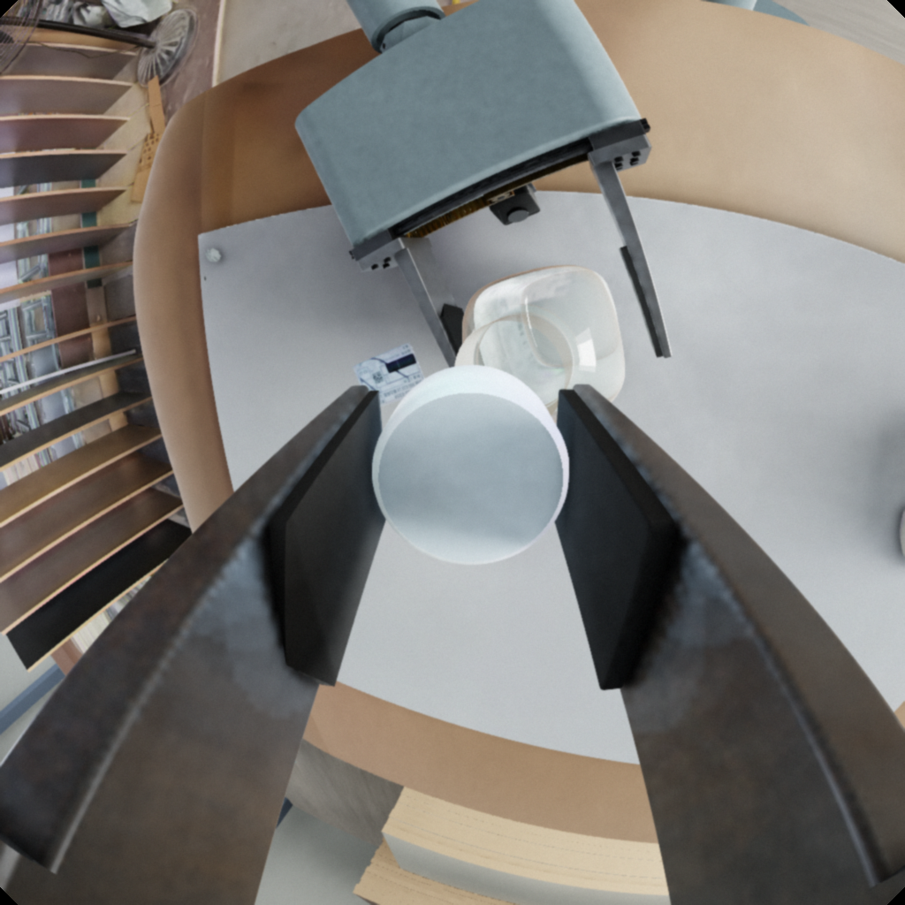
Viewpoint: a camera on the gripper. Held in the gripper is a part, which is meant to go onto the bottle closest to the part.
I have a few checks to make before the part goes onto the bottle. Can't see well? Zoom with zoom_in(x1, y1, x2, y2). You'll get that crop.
zoom_in(310, 260, 620, 570)
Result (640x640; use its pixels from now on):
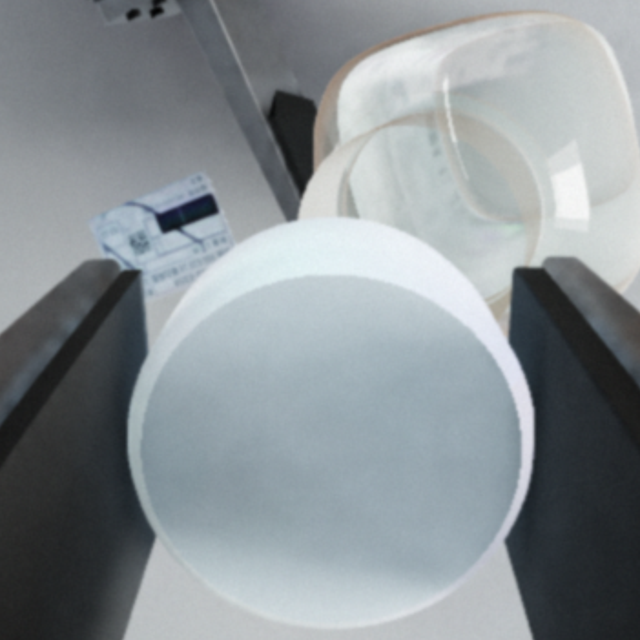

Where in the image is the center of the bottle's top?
[408, 242]

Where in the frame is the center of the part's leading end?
[332, 385]

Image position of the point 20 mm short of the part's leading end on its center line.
[331, 461]

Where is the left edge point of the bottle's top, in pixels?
[296, 231]

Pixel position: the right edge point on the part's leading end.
[500, 392]

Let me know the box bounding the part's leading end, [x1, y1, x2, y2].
[164, 217, 501, 534]

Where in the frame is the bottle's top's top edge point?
[413, 124]

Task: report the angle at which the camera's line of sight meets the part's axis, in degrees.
20°

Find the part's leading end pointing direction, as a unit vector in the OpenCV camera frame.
[0.05, -0.35, 0.94]

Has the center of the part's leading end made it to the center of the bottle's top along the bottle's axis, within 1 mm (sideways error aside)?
no

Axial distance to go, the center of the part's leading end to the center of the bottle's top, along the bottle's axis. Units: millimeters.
32.1 mm

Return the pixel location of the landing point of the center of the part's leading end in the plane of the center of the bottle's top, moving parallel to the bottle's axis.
[403, 300]

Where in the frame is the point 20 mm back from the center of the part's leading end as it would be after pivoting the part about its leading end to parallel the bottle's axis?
[262, 468]

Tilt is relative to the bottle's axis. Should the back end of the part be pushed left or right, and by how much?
Left, 18°

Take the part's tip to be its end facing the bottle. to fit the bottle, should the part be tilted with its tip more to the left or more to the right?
right

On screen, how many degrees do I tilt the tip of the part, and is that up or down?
4°, up

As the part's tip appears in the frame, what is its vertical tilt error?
Tip tilted down

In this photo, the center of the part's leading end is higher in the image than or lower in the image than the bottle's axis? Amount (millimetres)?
lower, 8.6 mm
